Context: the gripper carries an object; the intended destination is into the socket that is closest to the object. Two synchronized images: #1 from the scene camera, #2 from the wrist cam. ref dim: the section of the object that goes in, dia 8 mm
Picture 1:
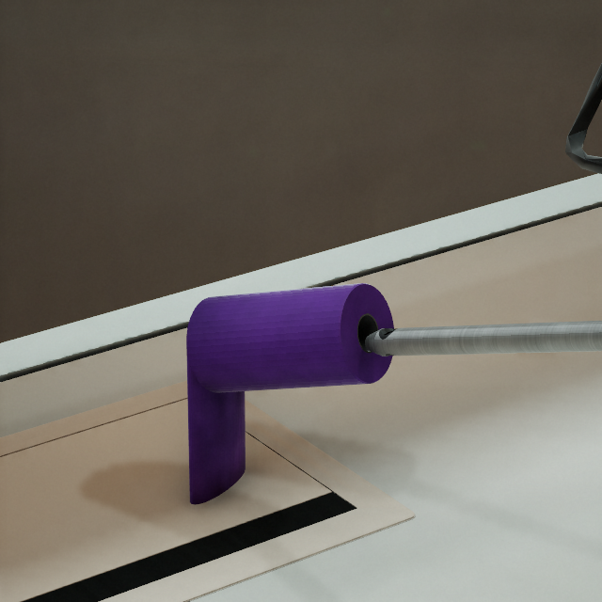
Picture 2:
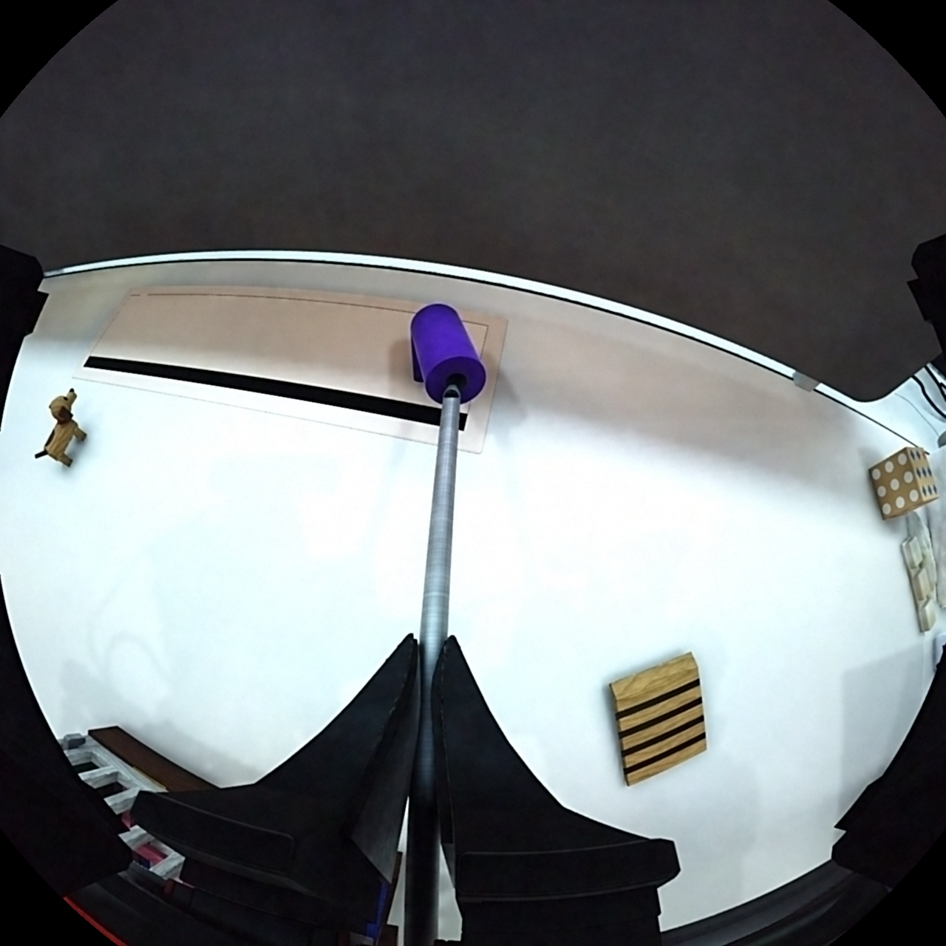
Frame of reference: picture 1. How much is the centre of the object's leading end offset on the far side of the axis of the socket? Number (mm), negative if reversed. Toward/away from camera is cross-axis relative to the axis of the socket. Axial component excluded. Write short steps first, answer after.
Picture 1: leading end at (370, 342), socket at (368, 333)
Picture 2: leading end at (452, 388), socket at (456, 382)
Let g be the gap along the axis, d the offset away from picture 1's camera, and s the offset downward in picture 1
s ≈ 2.8 mm
In picture 1 it looks 0.4 mm out along the axis: 0.84 g + 0.54 d = 0.4
In picture 2 it looks -2.6 mm across the axis (right is positive): 0.83 d - 0.56 s = -2.6
Solving: g = 1.3 mm, d = -1.2 mm
Answer: -1.2
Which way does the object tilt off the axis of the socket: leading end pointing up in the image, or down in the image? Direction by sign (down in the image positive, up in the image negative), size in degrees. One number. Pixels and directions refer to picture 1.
-2
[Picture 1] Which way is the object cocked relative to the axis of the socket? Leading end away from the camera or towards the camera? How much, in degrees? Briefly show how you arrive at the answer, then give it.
If it were straight, the object would be seen about 57° from end-on
It's seen about 42° from end-on
Its rear end leans 57 - 42 = 15° towards the camera, so its leading end points away from the camera
Answer: Away, 15°
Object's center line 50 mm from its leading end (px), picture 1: (492, 339)
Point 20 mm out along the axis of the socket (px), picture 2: (466, 409)
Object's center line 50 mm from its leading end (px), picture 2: (446, 463)
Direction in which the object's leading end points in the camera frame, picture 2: [0.01, -0.72, 0.69]
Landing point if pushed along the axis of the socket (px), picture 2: (452, 386)
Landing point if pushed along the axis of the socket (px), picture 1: (366, 343)
